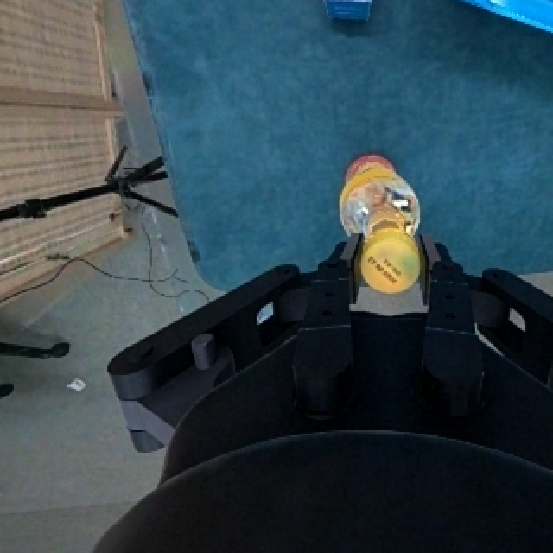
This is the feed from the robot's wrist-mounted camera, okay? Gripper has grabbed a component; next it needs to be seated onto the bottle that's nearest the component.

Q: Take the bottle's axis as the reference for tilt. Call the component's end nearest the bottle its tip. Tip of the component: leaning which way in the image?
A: Right

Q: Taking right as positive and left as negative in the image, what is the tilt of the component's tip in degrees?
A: 7°

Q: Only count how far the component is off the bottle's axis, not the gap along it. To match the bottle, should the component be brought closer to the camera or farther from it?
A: Farther

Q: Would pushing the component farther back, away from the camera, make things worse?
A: No

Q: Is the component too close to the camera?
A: Yes.
